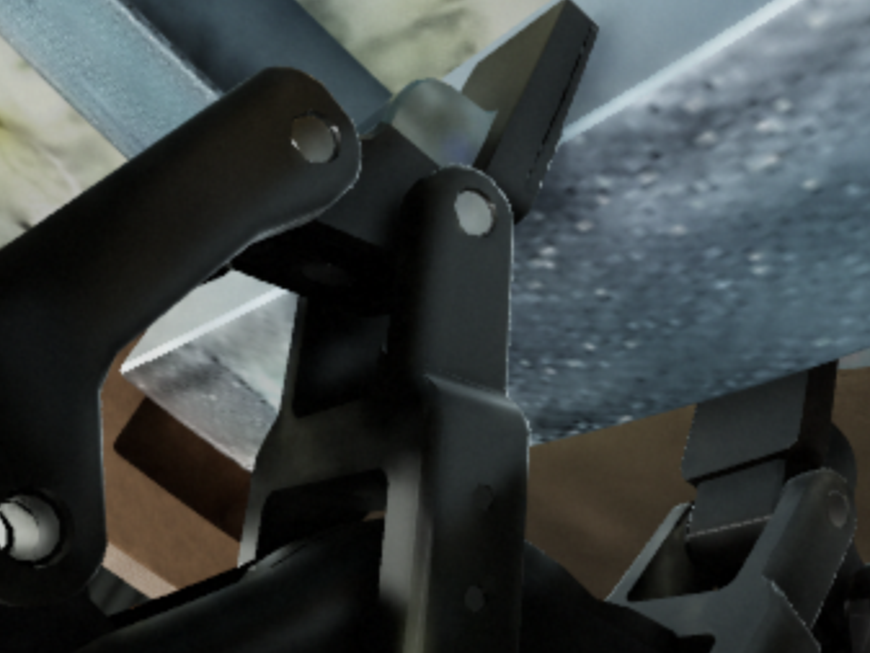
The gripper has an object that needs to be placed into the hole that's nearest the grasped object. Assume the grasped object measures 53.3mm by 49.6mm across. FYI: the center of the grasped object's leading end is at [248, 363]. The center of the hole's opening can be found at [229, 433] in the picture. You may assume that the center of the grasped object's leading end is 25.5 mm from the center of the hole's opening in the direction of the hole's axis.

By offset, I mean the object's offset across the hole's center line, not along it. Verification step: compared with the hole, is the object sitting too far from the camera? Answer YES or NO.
NO
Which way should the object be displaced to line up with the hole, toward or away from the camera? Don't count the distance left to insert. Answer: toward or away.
away
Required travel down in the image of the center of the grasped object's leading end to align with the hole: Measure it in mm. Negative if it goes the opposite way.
18.9
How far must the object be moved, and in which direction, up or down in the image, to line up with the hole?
18.9 mm down
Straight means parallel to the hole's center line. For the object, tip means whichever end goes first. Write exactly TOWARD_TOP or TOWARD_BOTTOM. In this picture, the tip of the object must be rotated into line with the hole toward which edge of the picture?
TOWARD_TOP
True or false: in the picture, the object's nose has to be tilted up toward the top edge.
True
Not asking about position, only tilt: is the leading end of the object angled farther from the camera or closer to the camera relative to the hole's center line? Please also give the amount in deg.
farther, 3°
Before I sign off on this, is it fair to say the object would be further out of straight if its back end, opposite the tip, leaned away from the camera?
No
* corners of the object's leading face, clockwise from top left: [218, 232], [363, 351], [282, 496], [117, 372]
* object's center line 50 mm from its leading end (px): [347, 322]
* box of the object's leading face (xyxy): [117, 232, 363, 496]
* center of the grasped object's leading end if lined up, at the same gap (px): [276, 430]
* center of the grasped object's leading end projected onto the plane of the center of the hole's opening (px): [203, 371]
